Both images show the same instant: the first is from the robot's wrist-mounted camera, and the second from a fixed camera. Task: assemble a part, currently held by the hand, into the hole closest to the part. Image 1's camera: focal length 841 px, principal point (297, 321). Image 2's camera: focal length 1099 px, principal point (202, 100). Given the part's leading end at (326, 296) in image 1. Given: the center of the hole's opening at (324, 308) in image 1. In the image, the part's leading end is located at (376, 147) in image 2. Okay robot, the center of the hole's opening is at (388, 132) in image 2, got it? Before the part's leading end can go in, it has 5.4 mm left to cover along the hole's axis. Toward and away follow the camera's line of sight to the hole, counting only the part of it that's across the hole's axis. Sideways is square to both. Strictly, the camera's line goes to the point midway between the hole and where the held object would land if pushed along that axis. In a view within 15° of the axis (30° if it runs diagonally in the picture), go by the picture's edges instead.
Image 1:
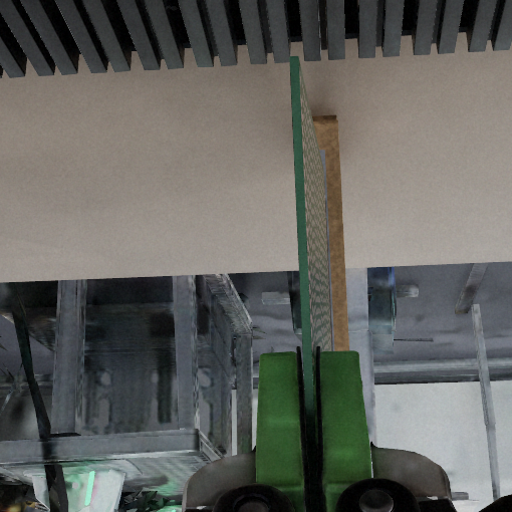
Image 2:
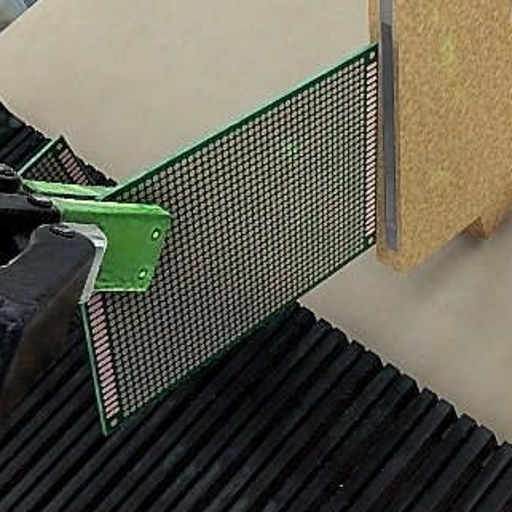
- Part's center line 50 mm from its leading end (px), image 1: (320, 294)
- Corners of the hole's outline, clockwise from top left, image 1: (312, 181), (324, 180), (337, 437), (324, 438)
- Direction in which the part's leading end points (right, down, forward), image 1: [0.07, -0.02, 1.00]
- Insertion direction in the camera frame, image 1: [0.05, 0.03, 1.00]
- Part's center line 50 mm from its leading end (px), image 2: (269, 215)
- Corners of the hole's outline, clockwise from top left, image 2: (381, 21), (391, 25), (395, 230), (386, 225)
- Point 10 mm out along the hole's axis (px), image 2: (368, 145)
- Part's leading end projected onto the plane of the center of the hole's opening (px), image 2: (386, 140)
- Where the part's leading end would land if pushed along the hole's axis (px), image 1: (327, 297)
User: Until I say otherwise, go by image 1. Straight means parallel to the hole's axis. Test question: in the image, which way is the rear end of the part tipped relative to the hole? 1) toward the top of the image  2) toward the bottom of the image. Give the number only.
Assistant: 2
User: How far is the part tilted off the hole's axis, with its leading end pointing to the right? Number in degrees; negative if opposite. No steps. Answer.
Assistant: 1.1
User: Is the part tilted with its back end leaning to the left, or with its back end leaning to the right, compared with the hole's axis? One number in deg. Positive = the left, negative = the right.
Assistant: 1.1
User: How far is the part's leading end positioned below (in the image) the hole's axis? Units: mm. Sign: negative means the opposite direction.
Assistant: -3.8
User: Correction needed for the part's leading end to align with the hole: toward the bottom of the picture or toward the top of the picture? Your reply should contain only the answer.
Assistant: Down
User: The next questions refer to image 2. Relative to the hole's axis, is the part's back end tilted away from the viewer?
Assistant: No
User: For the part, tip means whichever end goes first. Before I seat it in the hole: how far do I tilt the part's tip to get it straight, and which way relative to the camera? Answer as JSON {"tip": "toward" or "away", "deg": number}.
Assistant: {"tip": "toward", "deg": 2.7}
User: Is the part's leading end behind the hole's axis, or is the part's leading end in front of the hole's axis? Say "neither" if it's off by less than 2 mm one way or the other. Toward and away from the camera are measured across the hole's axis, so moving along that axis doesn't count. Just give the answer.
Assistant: Behind
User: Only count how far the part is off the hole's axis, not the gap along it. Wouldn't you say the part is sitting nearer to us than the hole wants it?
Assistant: No
